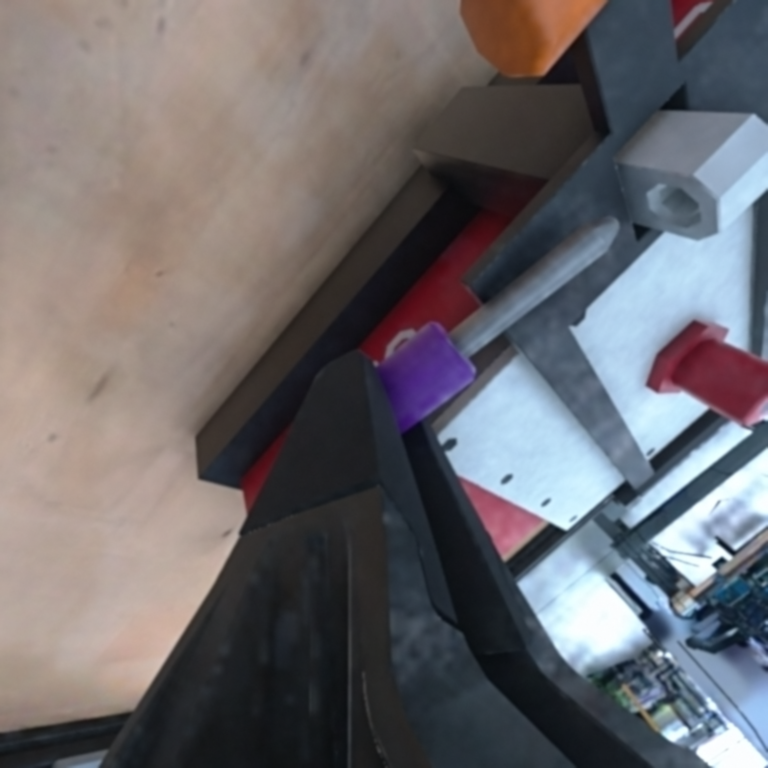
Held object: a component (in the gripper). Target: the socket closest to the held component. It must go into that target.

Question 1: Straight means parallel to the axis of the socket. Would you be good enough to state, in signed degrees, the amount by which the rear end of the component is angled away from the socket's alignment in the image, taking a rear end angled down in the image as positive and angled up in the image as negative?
-8°

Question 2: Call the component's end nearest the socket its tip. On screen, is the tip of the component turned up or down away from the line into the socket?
down

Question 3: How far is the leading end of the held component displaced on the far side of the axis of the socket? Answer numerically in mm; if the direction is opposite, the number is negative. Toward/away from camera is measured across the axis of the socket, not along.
-6.6

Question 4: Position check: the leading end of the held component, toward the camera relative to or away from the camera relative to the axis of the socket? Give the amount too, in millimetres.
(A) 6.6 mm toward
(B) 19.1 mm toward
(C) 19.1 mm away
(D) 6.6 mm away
A

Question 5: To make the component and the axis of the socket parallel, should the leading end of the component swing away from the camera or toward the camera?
Away

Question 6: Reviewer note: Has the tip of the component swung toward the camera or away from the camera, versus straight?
The tip has swung 5° toward the camera.

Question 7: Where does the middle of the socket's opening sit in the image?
(673, 206)

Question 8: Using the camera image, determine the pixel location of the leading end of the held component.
(614, 222)

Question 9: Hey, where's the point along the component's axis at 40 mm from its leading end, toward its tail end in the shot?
(433, 364)

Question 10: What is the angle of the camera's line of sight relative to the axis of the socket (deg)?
61°

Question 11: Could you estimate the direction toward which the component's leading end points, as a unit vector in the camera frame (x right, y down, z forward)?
[0.75, -0.60, -0.29]

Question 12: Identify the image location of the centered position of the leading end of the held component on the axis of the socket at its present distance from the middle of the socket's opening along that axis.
(625, 253)

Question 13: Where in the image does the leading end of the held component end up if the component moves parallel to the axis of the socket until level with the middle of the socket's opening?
(666, 169)
